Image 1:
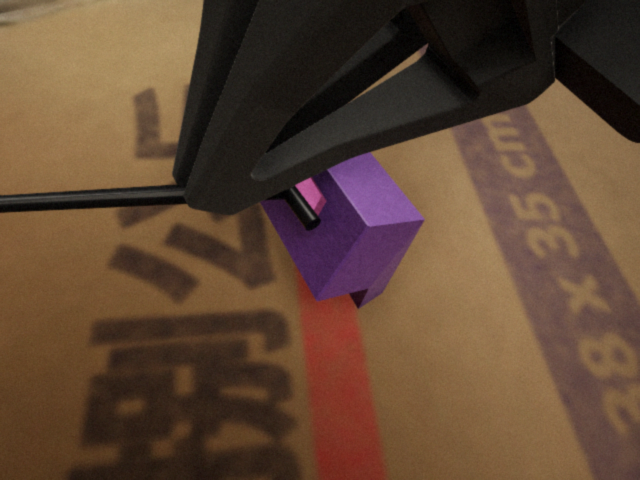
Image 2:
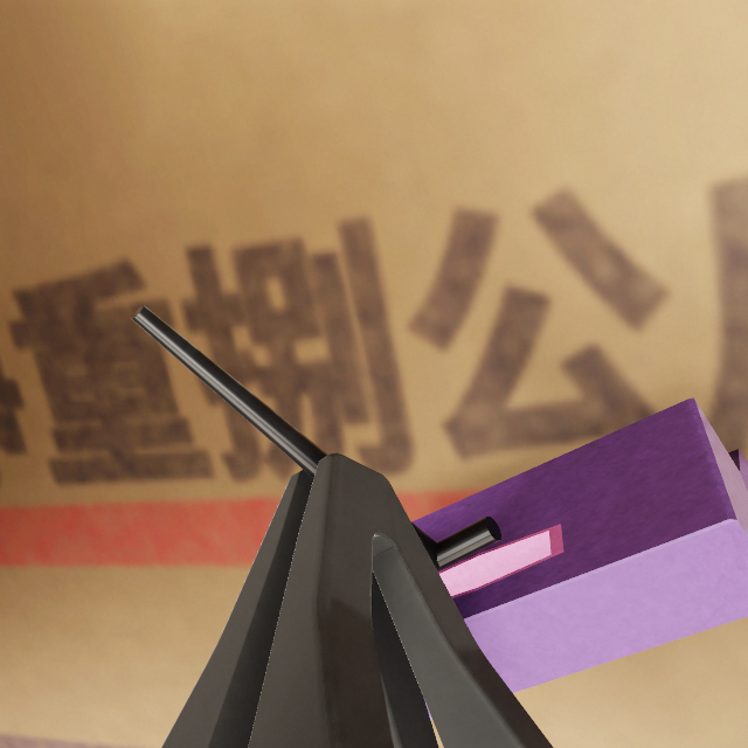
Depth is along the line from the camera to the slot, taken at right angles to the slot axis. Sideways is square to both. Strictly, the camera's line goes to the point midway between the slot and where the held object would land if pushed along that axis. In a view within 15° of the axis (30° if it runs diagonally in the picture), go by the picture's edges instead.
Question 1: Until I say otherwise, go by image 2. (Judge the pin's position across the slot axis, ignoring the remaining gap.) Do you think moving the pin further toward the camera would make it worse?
No

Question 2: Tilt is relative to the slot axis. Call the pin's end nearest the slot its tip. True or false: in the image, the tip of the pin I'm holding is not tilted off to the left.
True

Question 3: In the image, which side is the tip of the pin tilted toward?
Right

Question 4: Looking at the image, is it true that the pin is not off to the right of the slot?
Yes
